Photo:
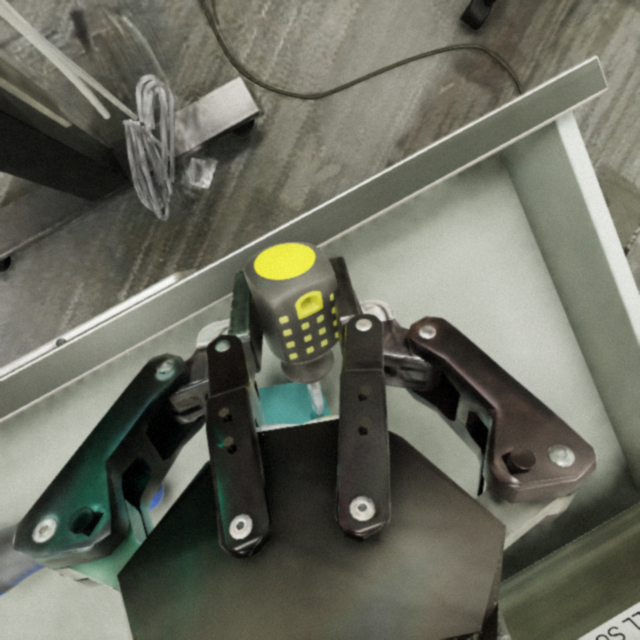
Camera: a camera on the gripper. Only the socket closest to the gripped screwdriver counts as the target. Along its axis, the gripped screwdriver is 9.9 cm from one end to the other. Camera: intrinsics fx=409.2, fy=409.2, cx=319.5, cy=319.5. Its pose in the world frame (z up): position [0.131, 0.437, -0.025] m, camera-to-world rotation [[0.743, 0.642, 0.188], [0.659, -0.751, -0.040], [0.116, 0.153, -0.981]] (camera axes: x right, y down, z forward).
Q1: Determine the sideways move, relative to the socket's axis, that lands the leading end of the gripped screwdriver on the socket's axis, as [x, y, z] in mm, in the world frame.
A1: [-0.5, -0.5, 0.0]
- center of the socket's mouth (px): (317, 417)

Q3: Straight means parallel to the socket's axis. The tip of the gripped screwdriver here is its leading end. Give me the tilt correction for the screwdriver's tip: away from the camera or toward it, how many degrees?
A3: Toward the camera, 3.5°

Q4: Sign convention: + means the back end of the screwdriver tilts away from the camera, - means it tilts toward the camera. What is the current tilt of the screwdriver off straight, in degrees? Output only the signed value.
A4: -3.5

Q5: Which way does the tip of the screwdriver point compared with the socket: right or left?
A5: Right

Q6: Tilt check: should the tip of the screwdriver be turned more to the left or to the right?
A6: left
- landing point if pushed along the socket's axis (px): (319, 417)

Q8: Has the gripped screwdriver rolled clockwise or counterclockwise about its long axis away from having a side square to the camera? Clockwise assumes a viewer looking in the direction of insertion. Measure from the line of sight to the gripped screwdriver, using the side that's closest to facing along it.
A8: counterclockwise
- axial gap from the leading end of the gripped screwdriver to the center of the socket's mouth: 3.1 mm
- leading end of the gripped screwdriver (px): (319, 413)

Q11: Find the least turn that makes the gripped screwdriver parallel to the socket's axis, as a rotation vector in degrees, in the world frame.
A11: [-5, 4, -10]
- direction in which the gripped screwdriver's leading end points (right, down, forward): [0.13, 0.71, 0.69]

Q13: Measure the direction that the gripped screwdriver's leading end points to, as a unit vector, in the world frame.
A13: [0.68, -0.48, -0.55]
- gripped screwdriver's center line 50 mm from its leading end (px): (305, 349)

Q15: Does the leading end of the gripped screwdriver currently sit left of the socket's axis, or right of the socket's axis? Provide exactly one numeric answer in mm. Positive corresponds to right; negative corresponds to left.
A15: 0.7

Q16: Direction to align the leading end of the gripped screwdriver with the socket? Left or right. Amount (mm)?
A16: left, 0.7 mm

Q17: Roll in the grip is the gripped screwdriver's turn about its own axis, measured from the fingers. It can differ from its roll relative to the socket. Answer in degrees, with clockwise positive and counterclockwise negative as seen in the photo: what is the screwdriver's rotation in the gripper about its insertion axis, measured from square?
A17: -34.5°

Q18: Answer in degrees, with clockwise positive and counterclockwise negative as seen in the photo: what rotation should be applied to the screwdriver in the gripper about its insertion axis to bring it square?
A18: +34.5°

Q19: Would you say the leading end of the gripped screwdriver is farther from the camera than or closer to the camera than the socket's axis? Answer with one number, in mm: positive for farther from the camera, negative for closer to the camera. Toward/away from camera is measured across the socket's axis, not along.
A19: 0.2

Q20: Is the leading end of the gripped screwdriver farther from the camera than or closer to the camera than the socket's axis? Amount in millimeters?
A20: farther, 0.2 mm
